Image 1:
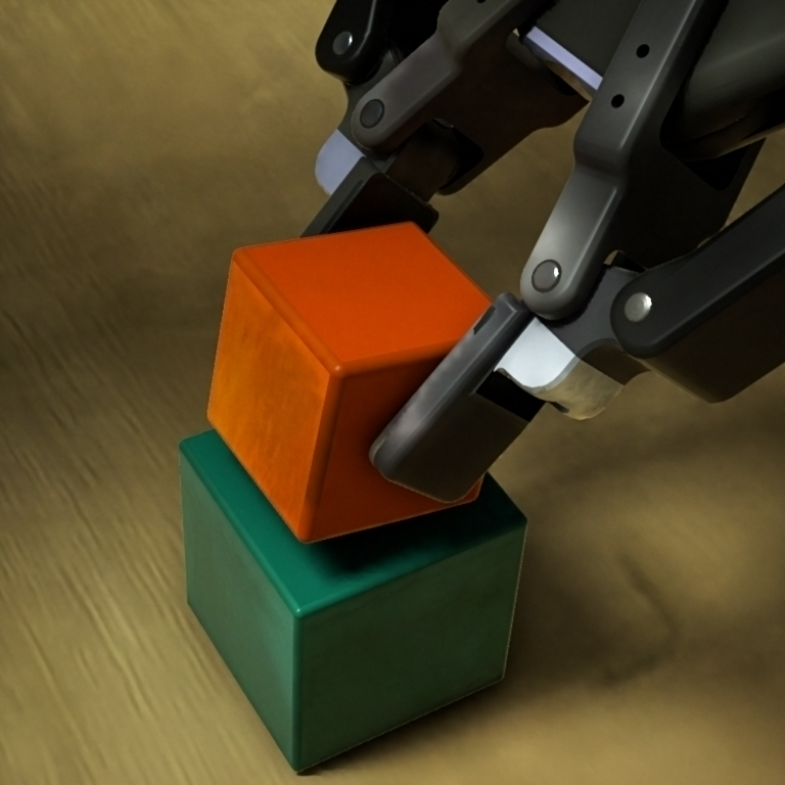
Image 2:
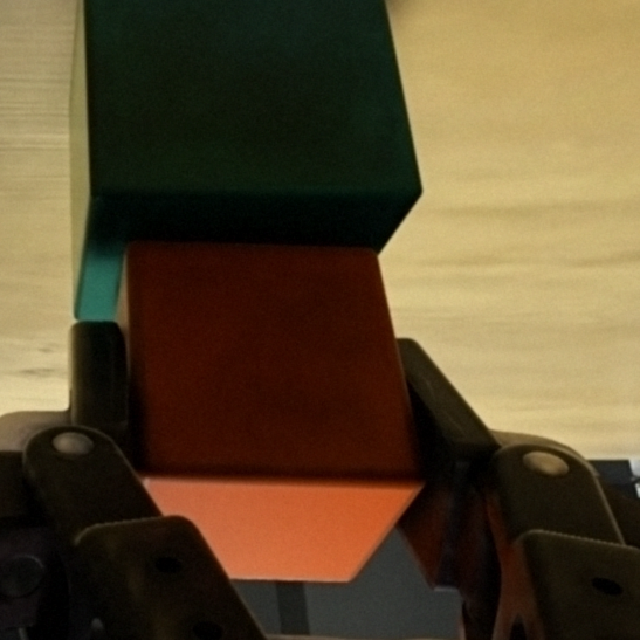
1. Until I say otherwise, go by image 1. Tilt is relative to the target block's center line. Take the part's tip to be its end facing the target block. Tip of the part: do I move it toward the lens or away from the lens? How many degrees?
Away from the lens, 7.5°
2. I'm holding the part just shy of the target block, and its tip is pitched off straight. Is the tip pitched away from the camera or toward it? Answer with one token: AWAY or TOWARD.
TOWARD
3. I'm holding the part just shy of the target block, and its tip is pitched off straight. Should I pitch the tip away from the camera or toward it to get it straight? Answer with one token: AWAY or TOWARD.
AWAY
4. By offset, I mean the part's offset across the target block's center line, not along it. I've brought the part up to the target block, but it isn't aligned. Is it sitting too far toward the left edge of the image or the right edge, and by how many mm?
The left edge, 2.1 mm
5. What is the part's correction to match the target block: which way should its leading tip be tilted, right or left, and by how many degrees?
Right, 7.7 degrees
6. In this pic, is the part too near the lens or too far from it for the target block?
Too near
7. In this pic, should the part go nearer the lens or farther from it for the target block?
Farther
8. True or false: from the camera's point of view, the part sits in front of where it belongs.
True
